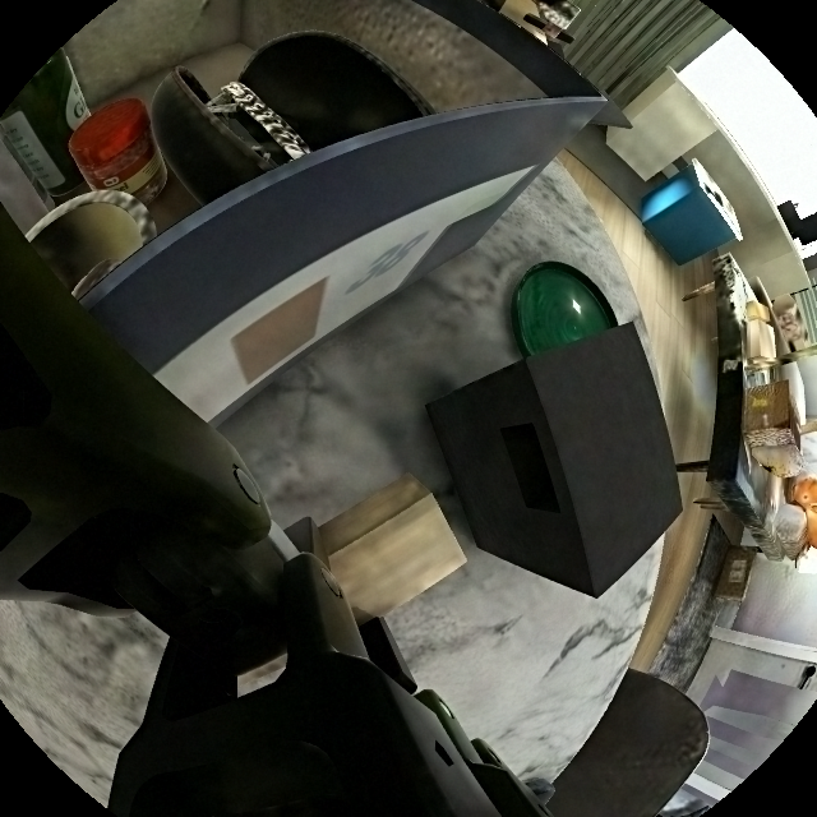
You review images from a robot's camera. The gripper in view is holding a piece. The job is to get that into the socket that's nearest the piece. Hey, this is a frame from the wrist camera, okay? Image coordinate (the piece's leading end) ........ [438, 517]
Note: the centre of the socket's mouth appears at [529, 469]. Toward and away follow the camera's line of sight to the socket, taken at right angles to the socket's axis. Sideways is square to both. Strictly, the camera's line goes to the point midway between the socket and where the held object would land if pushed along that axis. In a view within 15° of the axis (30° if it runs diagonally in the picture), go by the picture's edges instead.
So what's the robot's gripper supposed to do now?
Swing the piece's back end 8° toward the top of the picture and 8° nearer to the camera, pivoting on its leading end. Roll it 18° anticlockwise, as seen from its back end. Move the piece 1.7 mm further from the camera. Then guide it straight in.
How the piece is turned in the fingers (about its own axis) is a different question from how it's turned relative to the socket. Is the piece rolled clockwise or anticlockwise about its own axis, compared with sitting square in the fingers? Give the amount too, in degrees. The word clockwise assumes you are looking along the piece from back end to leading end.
Clockwise, 11°
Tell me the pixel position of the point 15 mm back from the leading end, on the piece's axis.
[390, 548]
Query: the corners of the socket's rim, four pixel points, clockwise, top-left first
[499, 428], [532, 422], [561, 513], [526, 507]
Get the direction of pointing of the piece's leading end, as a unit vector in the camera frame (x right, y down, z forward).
[0.84, -0.49, 0.24]
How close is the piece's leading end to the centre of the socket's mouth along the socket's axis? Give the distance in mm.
32.6 mm
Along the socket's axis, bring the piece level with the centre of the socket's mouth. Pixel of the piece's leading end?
[532, 468]
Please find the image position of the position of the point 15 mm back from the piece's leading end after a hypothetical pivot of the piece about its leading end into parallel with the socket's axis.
[386, 541]
